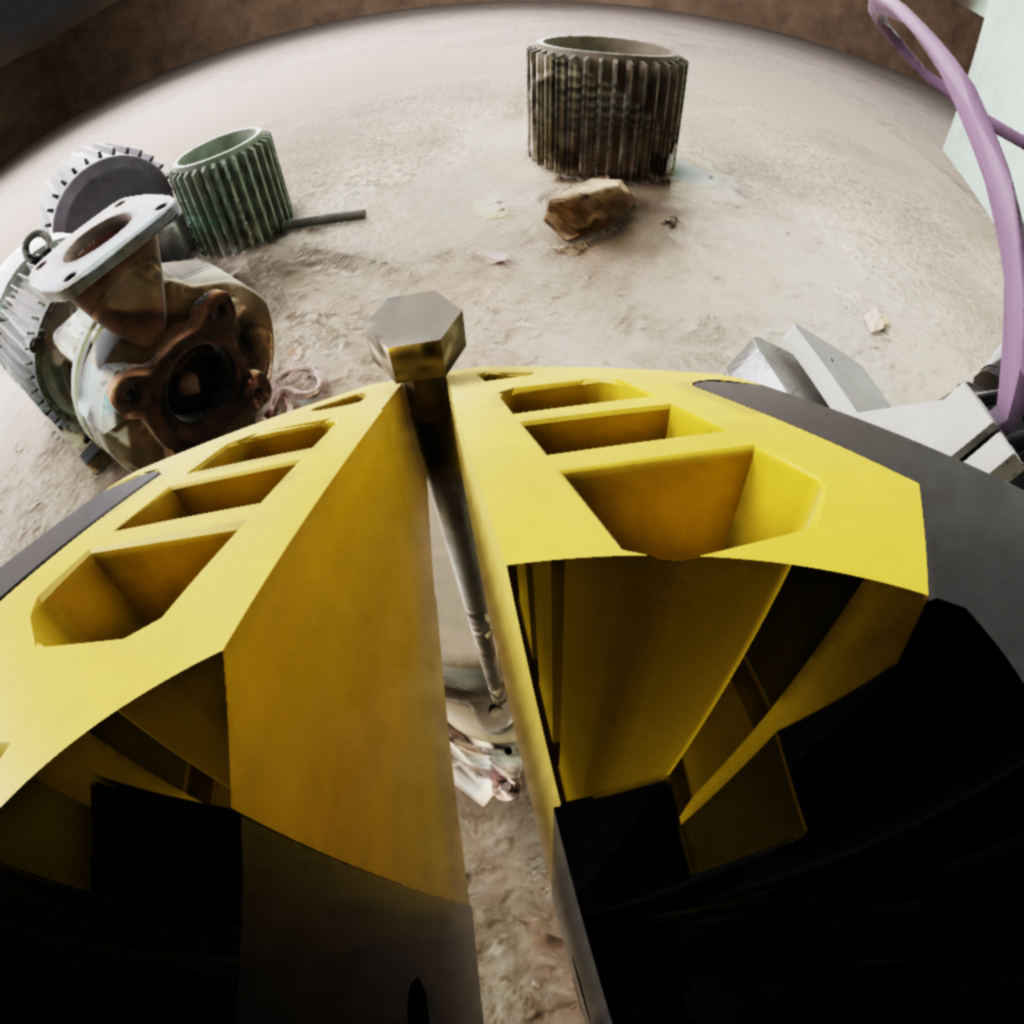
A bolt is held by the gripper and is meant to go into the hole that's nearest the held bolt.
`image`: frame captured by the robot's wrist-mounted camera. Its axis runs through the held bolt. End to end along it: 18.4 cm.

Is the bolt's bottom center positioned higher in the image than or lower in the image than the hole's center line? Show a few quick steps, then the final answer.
Bottom at (499, 700), hole at (495, 710)
Gap along the axis ≈ 10.8 mm
Pushed straight in, it lands at (500, 704)
Its miss has a component of 5.3 px up in the image
Scale that way ≈ 2.24 px/mm
Offset = 5.3 / 2.24 = 2.4 mm
So: higher
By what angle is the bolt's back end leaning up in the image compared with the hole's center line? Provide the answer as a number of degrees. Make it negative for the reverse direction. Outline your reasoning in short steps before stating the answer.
Bottom at (499, 700)
50 mm back along its center line: (491, 668)
If it were straight, that would be at (491, 670)
The difference has a component of 1.9 px up in the image
At about 2.95 px/mm, that's 1.9 / 2.95 = 0.6 mm
Its back end leans asin(0.6 / 50) = 1° that way, so its bottom points down in the image
So: 1
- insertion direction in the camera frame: [0.03, 0.52, 0.85]
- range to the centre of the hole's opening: 23.3 cm
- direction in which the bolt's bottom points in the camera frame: [0.03, 0.53, 0.85]
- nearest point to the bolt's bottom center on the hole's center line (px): (493, 705)
